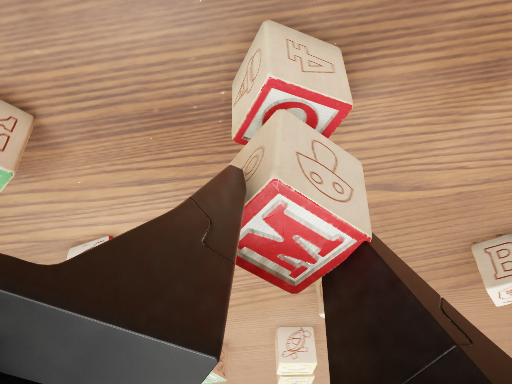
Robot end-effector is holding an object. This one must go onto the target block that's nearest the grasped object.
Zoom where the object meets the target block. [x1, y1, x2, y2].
[120, 20, 420, 320]
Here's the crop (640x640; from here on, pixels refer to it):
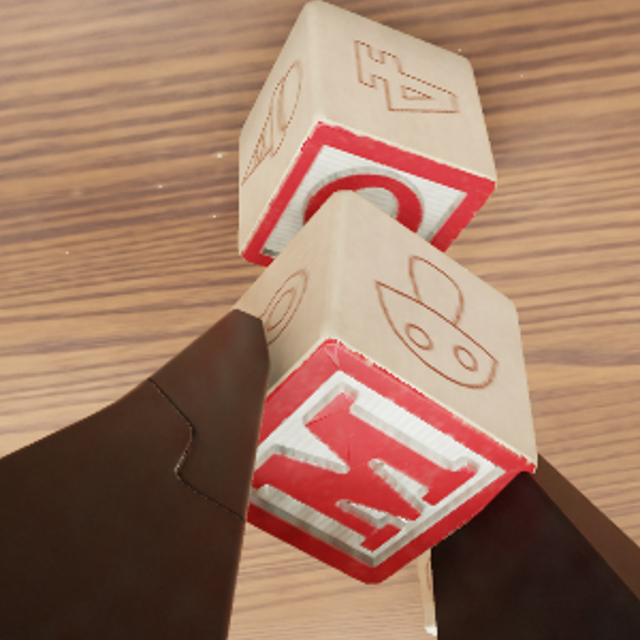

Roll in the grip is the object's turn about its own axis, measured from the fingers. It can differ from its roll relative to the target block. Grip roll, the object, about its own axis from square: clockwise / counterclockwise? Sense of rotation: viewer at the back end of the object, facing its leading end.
clockwise

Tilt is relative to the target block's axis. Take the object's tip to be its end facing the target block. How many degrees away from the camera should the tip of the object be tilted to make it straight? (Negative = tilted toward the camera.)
-12°

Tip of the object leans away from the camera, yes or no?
Yes

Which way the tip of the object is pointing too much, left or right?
It points too much to the right.

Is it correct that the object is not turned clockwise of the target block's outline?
No

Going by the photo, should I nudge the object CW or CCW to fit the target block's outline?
Nudge it 11° CCW.

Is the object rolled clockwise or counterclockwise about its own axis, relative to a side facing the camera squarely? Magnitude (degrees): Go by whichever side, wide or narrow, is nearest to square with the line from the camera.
clockwise, 36 degrees

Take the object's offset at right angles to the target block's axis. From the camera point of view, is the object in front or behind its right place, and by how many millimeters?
In front, 2.1 mm

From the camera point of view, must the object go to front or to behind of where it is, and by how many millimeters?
To behind, 2.1 mm
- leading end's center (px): (362, 316)
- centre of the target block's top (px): (364, 223)
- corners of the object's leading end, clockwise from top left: (342, 180), (520, 304), (378, 426), (212, 327)
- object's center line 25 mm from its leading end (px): (355, 447)
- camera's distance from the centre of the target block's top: 14.7 cm
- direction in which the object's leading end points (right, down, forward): [0.09, -0.65, 0.75]
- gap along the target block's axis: 0.0200 m
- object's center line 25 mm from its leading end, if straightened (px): (376, 474)
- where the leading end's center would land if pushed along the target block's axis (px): (352, 214)
